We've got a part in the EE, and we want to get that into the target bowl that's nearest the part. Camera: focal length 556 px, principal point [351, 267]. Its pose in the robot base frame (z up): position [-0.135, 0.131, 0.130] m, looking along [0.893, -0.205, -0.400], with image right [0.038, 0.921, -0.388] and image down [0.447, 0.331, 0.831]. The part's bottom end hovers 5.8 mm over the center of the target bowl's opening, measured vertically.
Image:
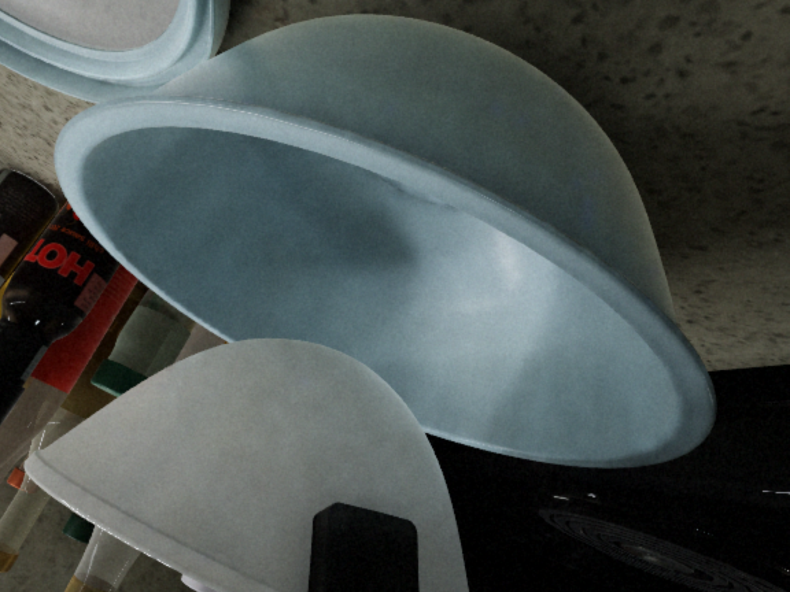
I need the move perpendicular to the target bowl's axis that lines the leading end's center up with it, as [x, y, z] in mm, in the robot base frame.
[-14.6, 2.2, 0.0]
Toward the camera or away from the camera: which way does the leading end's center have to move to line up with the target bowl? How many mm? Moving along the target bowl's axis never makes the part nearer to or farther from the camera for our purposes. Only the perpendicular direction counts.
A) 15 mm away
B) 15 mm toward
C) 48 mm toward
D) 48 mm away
B
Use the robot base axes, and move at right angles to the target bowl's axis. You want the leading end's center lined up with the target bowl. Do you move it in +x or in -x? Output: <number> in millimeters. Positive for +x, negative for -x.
-15
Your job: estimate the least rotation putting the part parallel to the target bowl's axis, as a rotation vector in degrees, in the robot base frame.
[0, 0, 0]
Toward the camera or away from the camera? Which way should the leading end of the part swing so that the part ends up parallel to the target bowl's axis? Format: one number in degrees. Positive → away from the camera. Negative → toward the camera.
0
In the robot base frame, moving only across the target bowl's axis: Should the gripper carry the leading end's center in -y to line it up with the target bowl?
no
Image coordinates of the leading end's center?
[338, 362]
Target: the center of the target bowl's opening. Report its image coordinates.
[349, 333]
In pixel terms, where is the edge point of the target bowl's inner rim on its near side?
[413, 187]
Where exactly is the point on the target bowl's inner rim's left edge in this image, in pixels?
[96, 220]
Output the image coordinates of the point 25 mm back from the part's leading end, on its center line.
[305, 436]
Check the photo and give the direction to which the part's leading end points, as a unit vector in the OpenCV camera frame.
[0.39, -0.83, 0.40]
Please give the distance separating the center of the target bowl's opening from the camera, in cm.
16.8 cm
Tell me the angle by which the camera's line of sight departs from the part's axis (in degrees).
76 degrees
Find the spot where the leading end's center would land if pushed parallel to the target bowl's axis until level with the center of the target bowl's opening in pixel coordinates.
[345, 346]
